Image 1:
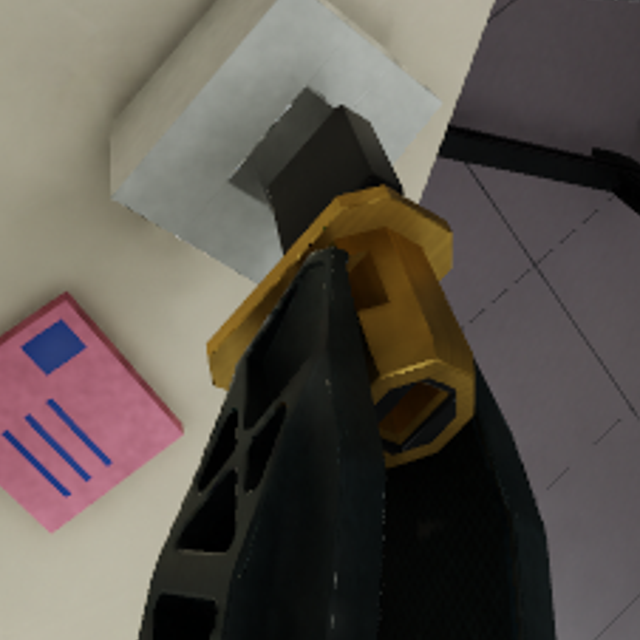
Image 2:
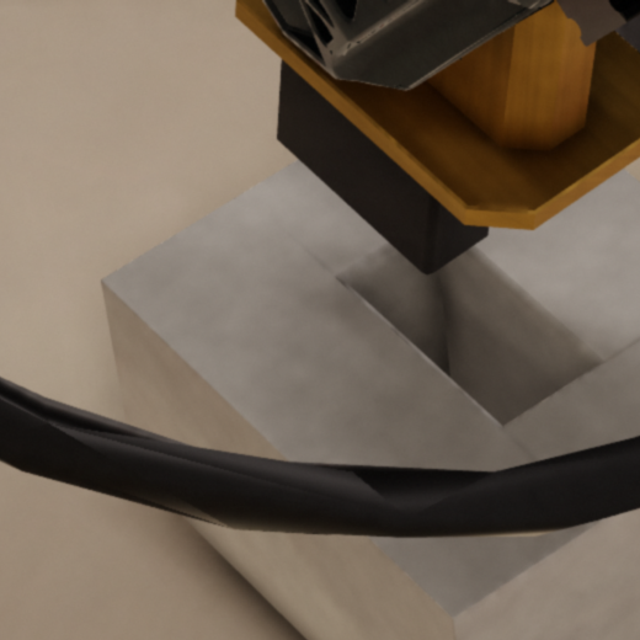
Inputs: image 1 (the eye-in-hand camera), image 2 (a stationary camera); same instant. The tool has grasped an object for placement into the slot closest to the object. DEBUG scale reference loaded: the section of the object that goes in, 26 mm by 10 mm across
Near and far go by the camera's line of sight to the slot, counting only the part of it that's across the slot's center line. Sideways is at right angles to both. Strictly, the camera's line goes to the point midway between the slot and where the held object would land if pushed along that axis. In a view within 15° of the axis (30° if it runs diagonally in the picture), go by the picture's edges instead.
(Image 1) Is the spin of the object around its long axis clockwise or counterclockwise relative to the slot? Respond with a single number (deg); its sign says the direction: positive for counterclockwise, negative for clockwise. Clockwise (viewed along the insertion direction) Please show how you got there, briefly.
Across its leading end, its midline runs from (281, 195) to (355, 110)
Matched to the slot, that would run from (278, 193) to (358, 112)
So it's rolled about 4° counterclockwise
Answer: 4

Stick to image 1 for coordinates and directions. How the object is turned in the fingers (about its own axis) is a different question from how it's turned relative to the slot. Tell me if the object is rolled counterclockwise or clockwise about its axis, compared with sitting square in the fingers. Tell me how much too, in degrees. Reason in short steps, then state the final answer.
Across its leading end, its midline runs from (281, 195) to (355, 110)
Square in the fingers, that would run from (280, 194) to (356, 111)
So it's rolled about 1° counterclockwise
Answer: 1 degree counterclockwise

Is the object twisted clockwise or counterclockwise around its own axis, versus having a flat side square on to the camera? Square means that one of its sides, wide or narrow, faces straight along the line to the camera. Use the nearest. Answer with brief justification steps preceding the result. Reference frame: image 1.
Across its leading end, its midline runs from (281, 195) to (355, 110)
Square to the camera, that would run from (262, 175) to (372, 131)
So it's rolled about 34° counterclockwise
Answer: counterclockwise

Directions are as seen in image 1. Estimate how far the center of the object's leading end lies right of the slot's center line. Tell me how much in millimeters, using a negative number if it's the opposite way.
5.4

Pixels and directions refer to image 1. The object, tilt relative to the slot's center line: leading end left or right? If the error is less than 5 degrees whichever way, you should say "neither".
right

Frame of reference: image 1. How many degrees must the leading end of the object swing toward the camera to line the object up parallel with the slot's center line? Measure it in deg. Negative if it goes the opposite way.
-6

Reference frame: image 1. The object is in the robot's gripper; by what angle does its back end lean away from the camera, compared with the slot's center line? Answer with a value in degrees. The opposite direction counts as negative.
6

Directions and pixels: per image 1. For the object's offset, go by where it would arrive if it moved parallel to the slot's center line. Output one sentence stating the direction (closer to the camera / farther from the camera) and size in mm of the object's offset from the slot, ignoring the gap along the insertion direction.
The object is 7.1 mm closer to the camera.
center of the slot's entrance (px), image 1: (288, 147)
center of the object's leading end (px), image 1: (317, 153)
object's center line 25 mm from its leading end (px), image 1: (349, 241)
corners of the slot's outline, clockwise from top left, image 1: (307, 85), (346, 114), (269, 208), (228, 181)
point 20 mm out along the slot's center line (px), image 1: (311, 193)
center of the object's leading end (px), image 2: (381, 187)
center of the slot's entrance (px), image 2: (467, 318)
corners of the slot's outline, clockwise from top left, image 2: (337, 275), (434, 215), (600, 361), (501, 425)
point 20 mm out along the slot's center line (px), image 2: (455, 197)
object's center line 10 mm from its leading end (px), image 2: (386, 131)
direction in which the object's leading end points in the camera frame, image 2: [-0.01, 0.58, 0.82]
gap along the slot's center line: 18.7 mm
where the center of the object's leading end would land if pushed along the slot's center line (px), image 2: (394, 300)
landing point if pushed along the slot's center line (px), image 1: (295, 113)

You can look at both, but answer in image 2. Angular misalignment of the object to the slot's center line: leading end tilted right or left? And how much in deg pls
7 degrees left

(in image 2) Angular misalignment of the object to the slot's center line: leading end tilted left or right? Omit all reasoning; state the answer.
left
